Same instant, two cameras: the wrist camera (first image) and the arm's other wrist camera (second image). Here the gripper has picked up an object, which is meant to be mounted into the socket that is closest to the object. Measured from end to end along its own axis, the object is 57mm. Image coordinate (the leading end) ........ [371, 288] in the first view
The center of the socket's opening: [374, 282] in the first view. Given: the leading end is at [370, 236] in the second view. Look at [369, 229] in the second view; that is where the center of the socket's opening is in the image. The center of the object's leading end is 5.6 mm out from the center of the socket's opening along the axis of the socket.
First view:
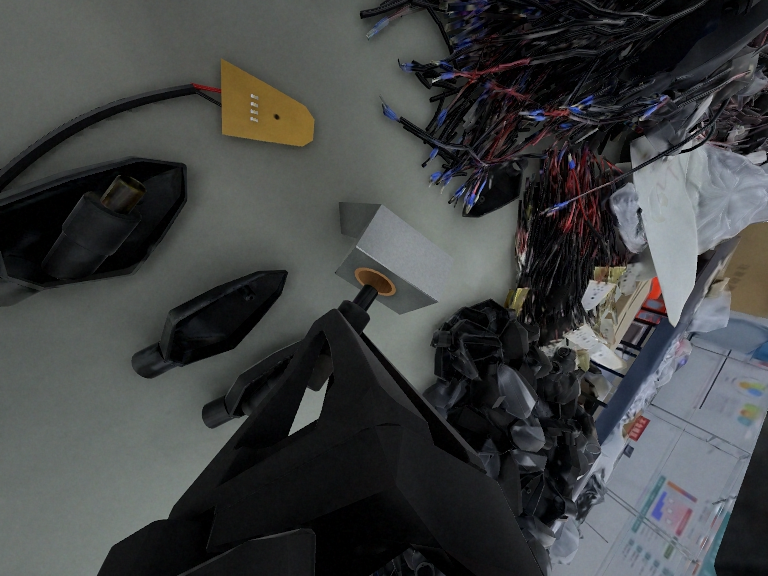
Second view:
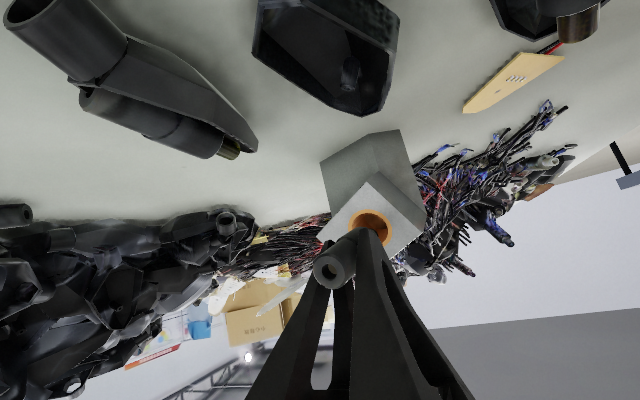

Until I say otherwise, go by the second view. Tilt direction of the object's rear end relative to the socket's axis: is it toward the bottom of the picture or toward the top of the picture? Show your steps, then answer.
Leading end at [370, 236]
50 mm back along its center line: [336, 265]
If it were straight, that would be at [339, 284]
The difference has a component of 16.4 px toward the top of the picture
At about 2.15 px/mm, that's 16.4 / 2.15 = 7.6 mm
Its rear end leans asin(7.6 / 50) = 9° that way, so its leading end points toward the bottom of the picture
Answer: Up
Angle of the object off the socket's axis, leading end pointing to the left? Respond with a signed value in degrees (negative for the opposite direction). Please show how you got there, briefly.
Leading end at [370, 236]
50 mm back along its center line: [336, 265]
If it were straight, that would be at [339, 284]
The difference has a component of 4.4 px to the left
At about 2.38 px/mm, that's 4.4 / 2.38 = 1.8 mm
Its rear end leans asin(1.8 / 50) = 2° that way, so its leading end points to the right
Answer: -2
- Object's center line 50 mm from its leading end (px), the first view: [314, 370]
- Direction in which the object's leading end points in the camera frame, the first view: [0.53, -0.78, 0.35]
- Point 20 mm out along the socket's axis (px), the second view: [359, 244]
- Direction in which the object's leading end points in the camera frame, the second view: [0.45, -0.12, 0.89]
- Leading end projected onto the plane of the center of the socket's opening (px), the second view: [373, 232]
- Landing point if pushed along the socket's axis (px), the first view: [375, 280]
